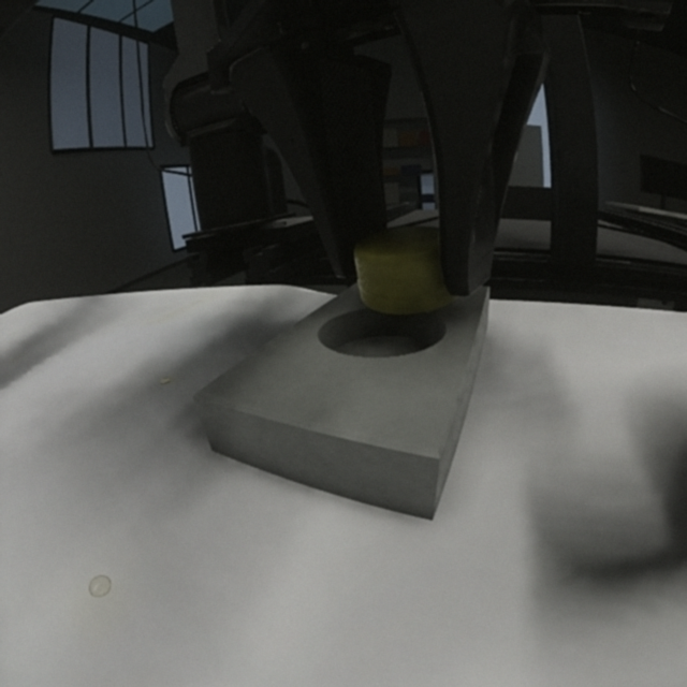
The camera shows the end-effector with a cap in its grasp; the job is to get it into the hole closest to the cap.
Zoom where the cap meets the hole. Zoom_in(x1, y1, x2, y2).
zoom_in(220, 170, 480, 430)
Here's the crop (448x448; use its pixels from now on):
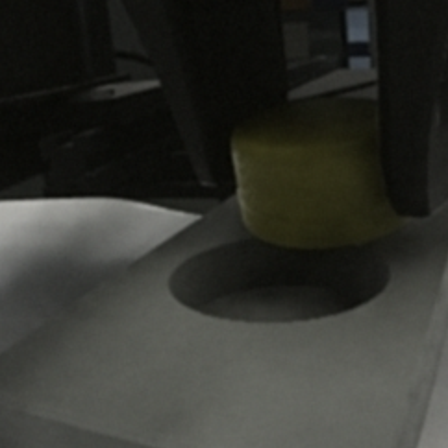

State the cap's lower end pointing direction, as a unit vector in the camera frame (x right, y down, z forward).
[0.20, 0.83, 0.52]

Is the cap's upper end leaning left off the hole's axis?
Yes

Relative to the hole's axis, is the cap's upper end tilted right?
No

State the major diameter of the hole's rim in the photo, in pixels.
222

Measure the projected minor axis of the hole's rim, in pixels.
86

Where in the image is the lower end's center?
(330,206)

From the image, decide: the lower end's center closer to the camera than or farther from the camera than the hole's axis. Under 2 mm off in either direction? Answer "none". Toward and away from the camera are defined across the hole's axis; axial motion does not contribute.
Farther

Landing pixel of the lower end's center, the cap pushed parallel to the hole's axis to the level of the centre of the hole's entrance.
(331,234)

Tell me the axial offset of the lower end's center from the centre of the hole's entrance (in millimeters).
5

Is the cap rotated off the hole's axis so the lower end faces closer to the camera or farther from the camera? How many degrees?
8 deg farther

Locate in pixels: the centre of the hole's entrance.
(279,272)

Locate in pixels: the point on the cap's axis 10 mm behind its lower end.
(323,154)

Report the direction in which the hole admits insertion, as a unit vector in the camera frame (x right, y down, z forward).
[0.09, 0.91, 0.41]
